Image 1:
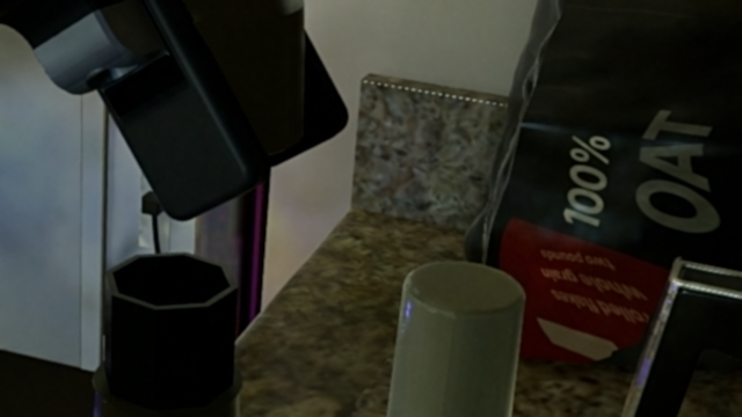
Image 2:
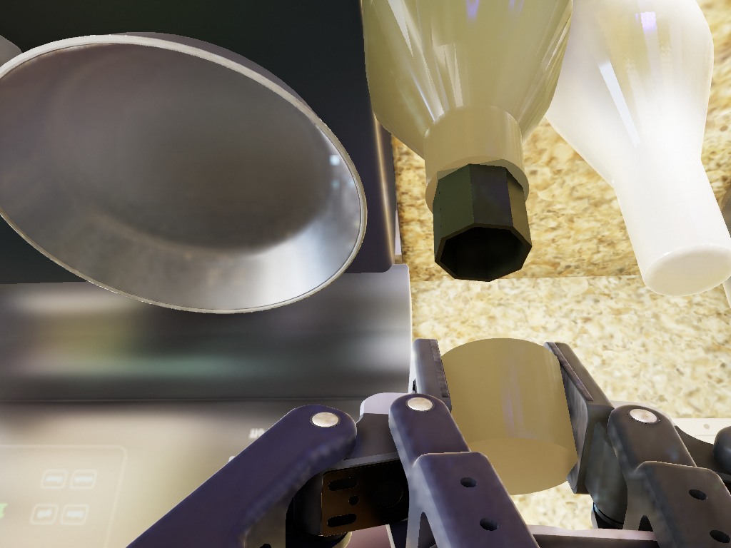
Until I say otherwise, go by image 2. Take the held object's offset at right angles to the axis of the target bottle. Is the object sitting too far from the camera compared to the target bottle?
Yes
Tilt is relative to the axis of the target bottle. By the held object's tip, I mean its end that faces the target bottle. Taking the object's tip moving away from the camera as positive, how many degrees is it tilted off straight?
4°
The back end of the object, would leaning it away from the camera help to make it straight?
Yes
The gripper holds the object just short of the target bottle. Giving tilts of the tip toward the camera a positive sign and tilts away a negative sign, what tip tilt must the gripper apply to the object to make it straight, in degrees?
+4°
